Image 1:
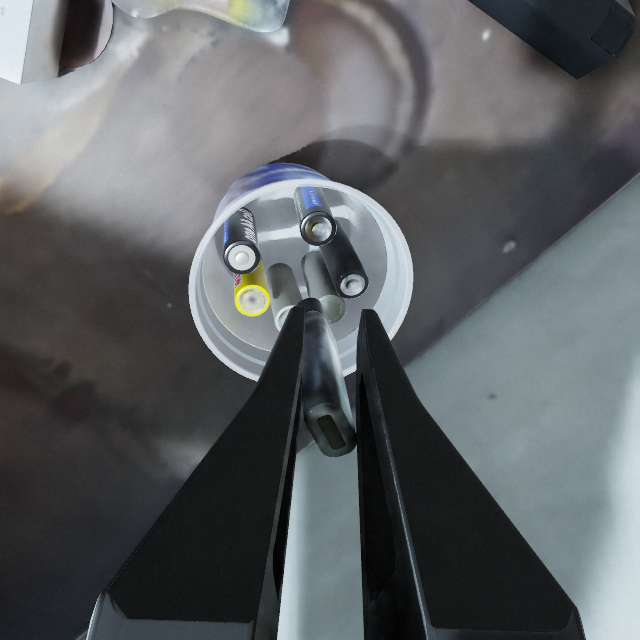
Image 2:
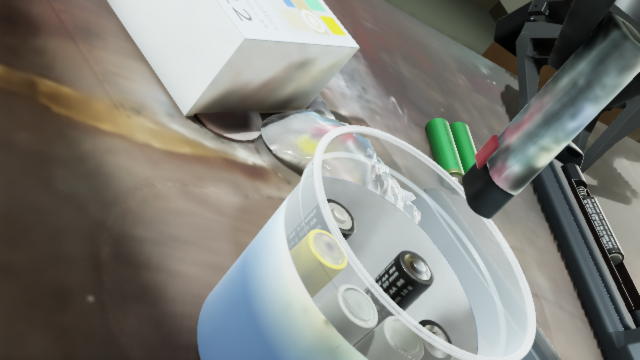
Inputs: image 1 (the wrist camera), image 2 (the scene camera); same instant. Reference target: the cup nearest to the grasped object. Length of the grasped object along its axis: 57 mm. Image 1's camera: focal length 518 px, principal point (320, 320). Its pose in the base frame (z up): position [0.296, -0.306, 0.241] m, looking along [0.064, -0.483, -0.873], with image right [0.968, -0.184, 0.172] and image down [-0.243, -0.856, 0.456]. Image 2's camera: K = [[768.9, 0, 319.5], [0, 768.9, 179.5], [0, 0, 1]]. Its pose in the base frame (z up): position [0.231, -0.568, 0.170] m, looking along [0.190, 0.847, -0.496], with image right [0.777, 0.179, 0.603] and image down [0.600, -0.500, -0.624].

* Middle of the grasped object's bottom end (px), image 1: (313, 318)
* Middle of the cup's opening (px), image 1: (305, 293)
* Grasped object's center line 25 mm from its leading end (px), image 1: (320, 359)
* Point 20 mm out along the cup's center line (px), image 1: (314, 318)
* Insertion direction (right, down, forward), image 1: [-0.17, -0.46, 0.87]
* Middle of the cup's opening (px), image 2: (431, 234)
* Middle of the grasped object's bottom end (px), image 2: (475, 198)
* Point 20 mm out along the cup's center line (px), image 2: (481, 190)
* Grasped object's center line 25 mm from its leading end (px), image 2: (539, 132)
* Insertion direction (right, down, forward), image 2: [-0.60, 0.62, 0.50]
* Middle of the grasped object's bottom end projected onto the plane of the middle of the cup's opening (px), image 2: (431, 236)
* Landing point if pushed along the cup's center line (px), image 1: (305, 296)
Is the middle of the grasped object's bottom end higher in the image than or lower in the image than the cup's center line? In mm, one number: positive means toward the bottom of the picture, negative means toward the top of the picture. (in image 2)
0
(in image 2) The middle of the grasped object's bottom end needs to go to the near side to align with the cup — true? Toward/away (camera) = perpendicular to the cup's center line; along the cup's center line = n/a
No
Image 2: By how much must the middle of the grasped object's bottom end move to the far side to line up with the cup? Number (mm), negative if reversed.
1
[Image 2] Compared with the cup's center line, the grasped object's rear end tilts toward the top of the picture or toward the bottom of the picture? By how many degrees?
5° up
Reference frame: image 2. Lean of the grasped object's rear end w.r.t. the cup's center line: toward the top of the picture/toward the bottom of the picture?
Up
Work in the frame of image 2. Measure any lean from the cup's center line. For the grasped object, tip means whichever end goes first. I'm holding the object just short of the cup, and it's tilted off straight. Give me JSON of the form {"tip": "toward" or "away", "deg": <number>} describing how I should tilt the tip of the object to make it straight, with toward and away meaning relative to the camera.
{"tip": "toward", "deg": 2}
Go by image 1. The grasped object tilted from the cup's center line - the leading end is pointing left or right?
Right
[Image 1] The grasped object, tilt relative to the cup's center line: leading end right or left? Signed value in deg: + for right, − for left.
5
